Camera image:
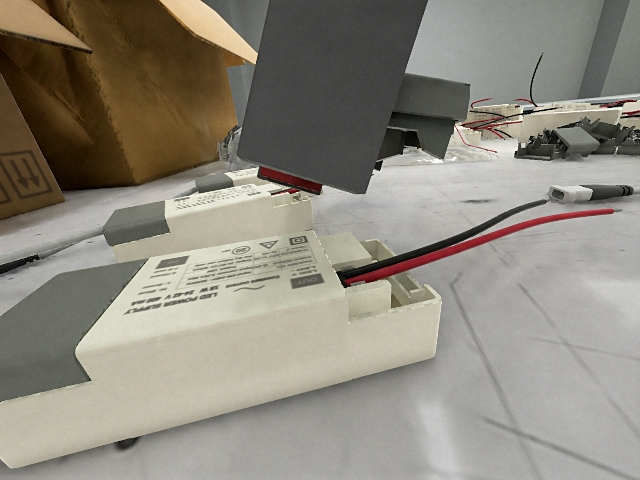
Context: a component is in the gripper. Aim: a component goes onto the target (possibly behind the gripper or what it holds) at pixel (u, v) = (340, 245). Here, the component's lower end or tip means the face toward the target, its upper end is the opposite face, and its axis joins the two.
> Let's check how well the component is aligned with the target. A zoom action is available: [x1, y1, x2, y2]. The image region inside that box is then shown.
[230, 80, 460, 310]
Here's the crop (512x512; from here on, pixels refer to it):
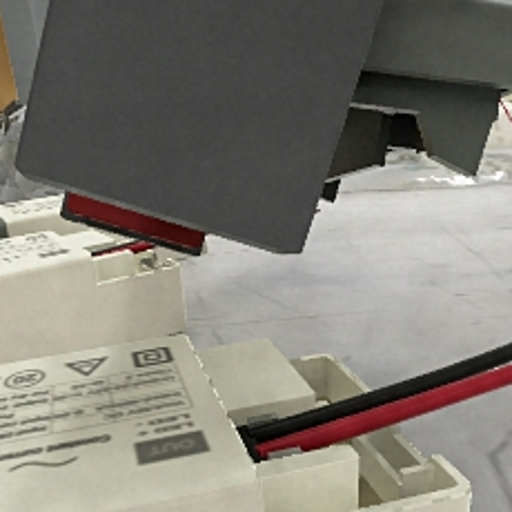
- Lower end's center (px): (310, 191)
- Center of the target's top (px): (246, 369)
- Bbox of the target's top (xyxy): [187, 336, 318, 411]

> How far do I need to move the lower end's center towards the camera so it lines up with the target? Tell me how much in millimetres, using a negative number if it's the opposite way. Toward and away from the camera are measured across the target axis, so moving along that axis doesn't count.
4

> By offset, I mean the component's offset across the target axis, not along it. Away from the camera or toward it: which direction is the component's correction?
Toward the camera.

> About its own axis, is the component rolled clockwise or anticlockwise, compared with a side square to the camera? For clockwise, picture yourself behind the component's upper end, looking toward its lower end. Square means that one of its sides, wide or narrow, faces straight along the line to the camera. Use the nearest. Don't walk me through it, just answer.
Anticlockwise

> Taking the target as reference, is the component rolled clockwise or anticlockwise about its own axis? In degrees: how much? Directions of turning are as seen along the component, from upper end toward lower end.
1.0° clockwise

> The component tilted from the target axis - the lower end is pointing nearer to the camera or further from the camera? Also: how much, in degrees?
16.0° nearer

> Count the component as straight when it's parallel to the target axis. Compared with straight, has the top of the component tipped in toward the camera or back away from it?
It has tipped 16.0 degrees back away from the camera.

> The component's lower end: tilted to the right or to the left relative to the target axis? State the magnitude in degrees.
6.8° left

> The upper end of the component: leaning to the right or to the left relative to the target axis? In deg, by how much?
6.8° right
